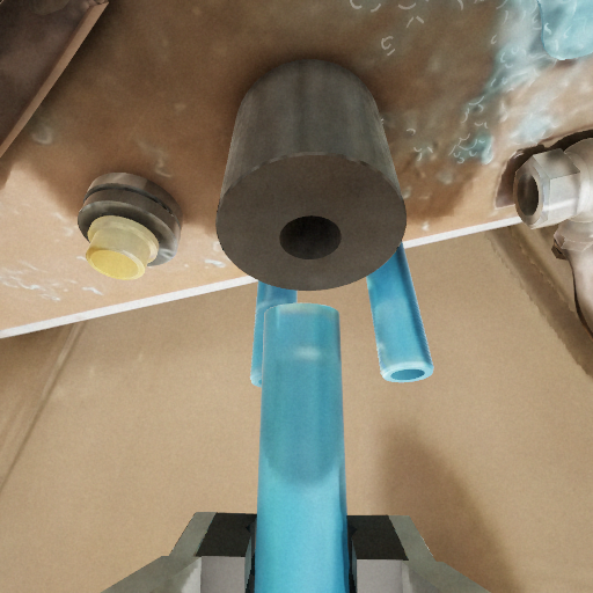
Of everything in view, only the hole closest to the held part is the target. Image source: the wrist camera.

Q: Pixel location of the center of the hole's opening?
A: (310, 239)
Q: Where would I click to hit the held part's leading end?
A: (301, 313)
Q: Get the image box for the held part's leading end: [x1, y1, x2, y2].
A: [264, 302, 339, 321]
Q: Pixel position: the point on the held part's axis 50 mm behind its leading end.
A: (301, 515)
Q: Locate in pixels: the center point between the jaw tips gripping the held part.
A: (301, 541)
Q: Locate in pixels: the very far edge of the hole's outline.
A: (310, 259)
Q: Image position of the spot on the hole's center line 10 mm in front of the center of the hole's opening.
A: (311, 260)
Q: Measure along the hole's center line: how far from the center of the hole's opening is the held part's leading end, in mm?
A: 34.3 mm
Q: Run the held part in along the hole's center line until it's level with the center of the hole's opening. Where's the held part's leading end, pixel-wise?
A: (301, 228)
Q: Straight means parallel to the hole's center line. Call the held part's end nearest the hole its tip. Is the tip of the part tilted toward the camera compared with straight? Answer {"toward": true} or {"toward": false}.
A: {"toward": true}
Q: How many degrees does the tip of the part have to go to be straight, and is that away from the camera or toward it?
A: 15°, away from the camera
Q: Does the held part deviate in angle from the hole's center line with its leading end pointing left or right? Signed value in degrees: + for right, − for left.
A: 1
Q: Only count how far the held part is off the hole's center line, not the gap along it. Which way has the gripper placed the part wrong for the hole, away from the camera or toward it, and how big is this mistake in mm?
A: Toward the camera, 5.8 mm.
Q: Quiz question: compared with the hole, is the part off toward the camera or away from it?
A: Toward it
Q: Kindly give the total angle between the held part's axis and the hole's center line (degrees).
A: 16 degrees
